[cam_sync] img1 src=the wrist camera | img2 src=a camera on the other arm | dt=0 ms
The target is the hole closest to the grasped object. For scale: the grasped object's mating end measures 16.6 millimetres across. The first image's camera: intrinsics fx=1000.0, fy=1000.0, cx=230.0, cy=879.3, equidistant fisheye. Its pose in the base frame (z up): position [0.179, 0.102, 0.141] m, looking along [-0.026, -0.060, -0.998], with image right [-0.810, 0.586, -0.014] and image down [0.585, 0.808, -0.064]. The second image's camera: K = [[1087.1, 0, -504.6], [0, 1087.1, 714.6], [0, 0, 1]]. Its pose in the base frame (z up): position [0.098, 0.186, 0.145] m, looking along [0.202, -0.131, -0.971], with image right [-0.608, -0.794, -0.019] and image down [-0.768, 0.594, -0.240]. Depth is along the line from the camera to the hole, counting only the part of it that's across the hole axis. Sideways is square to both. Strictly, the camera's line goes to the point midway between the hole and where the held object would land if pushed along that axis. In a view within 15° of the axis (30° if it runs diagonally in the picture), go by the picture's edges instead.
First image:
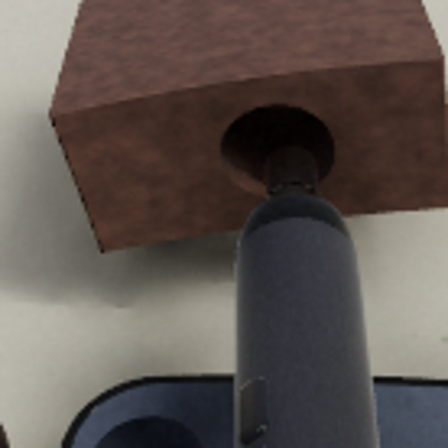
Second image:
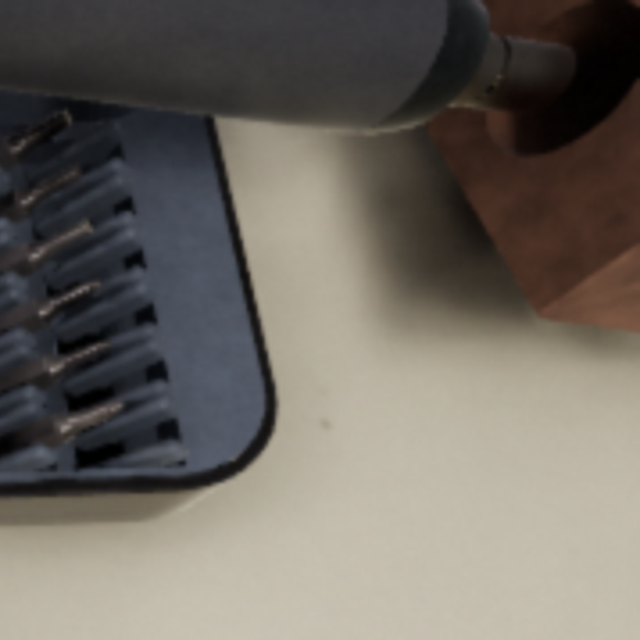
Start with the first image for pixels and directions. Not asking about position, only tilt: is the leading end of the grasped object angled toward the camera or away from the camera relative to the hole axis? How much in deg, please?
Toward, 3 deg

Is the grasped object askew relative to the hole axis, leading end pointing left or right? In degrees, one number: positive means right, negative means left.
1

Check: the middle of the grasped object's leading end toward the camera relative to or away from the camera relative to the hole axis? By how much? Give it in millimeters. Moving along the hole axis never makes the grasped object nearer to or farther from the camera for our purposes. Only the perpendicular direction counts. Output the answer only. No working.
Toward, 0.6 mm
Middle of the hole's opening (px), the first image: x=277, y=152
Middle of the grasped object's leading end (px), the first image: x=290, y=164
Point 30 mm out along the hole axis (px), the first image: x=285, y=263
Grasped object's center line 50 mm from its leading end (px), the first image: x=304, y=398
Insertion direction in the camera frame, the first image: [-0.01, -0.95, 0.30]
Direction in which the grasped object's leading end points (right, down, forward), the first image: [0.00, -0.97, 0.25]
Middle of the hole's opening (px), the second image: x=563, y=79
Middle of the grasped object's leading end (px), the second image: x=544, y=80
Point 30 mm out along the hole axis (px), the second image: x=377, y=43
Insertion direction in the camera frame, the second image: [0.97, 0.02, 0.22]
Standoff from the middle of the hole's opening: 4.8 mm
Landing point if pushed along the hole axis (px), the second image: x=573, y=86
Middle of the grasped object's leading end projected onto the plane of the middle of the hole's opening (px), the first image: x=289, y=148
